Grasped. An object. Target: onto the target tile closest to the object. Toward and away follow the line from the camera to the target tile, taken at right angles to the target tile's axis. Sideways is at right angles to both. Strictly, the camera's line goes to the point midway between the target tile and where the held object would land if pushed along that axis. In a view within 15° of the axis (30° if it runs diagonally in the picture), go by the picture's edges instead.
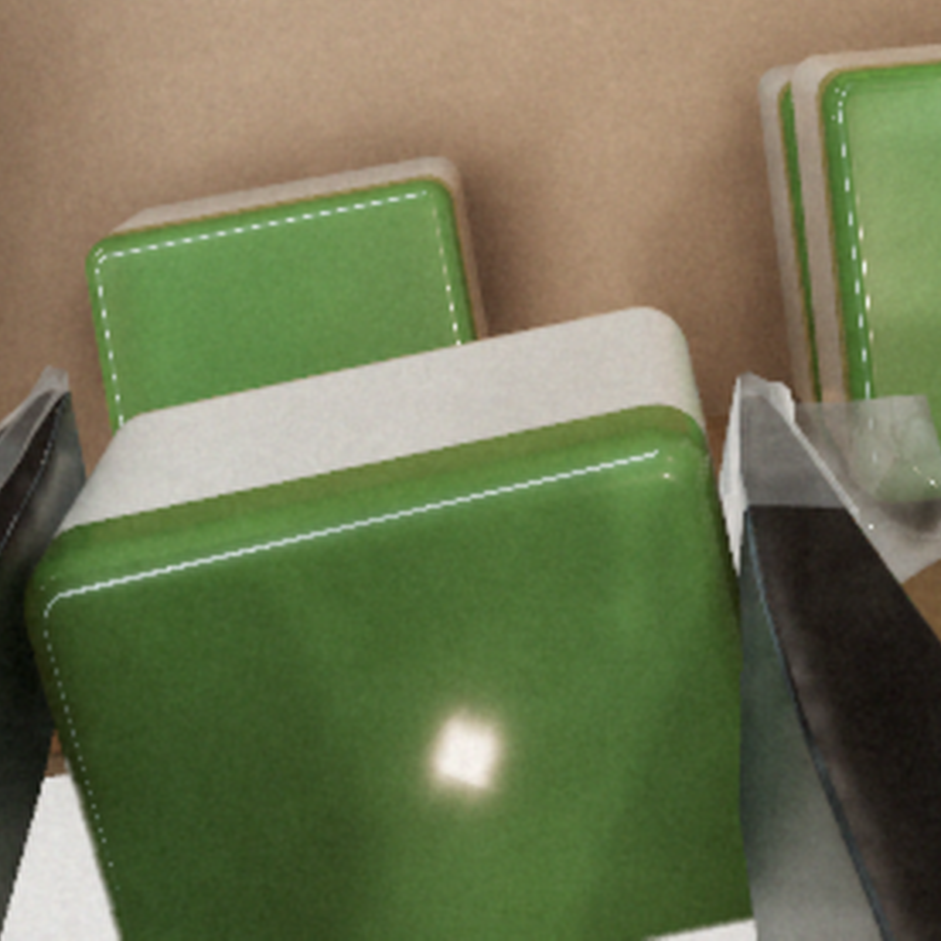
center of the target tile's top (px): (285, 353)
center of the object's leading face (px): (440, 548)
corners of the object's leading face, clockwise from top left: (115, 410), (670, 291), (760, 684), (219, 794)
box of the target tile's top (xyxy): [78, 181, 493, 528]
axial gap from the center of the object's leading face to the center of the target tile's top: 56 mm
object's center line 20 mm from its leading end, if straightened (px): (420, 687)
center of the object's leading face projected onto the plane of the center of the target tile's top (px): (470, 338)

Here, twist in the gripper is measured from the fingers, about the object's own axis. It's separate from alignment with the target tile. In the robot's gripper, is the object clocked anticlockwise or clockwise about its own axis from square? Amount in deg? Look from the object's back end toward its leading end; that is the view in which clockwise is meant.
anticlockwise, 12.5 degrees

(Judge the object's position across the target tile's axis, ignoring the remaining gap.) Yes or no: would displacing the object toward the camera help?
No

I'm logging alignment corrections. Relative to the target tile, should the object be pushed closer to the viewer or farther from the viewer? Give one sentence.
It should be pushed farther from the viewer.

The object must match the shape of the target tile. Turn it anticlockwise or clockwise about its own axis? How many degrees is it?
clockwise, 3.0 degrees

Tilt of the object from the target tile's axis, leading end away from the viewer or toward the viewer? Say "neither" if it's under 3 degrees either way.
toward

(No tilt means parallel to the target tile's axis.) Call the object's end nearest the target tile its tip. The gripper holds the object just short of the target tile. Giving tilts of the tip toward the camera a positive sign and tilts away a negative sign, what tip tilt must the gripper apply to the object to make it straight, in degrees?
-9.0°
